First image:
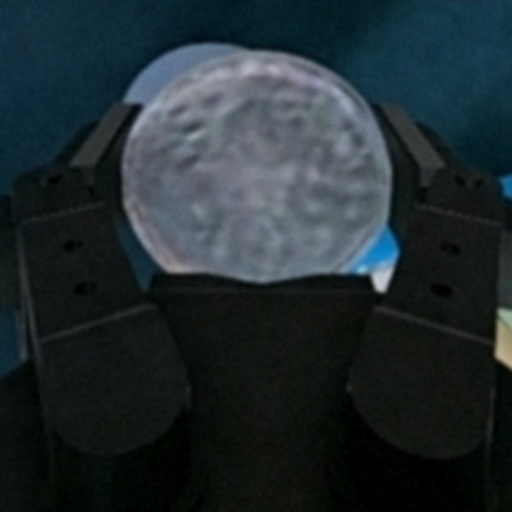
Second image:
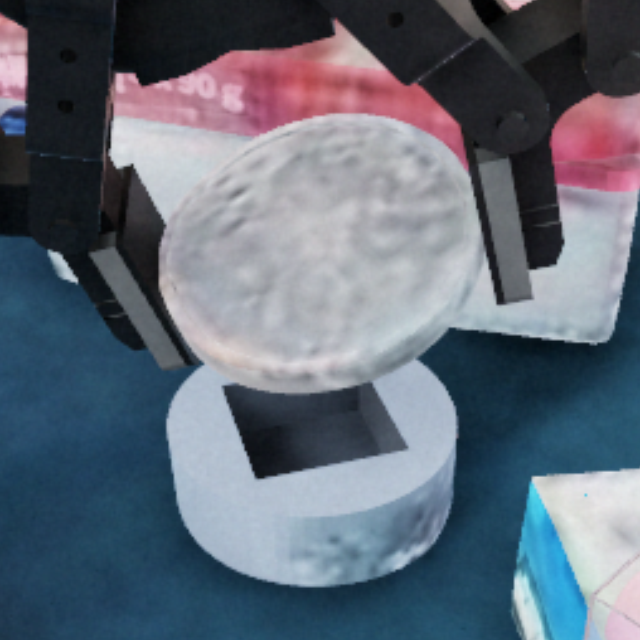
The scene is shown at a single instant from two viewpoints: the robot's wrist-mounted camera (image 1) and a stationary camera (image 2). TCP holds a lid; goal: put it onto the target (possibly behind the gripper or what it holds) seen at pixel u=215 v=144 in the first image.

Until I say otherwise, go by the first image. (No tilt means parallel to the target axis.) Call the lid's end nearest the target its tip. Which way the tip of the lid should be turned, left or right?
It should be turned to the left.
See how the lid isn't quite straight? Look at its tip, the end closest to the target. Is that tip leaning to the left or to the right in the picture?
Right
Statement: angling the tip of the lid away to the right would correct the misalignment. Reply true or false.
false
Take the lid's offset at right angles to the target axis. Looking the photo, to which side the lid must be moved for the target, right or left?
Left
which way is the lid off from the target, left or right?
right
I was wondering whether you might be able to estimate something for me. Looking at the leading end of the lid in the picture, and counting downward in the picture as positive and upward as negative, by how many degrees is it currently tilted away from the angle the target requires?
-20.4°
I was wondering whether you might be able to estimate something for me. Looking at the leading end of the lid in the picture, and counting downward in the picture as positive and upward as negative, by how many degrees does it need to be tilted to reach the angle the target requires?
+20.4°
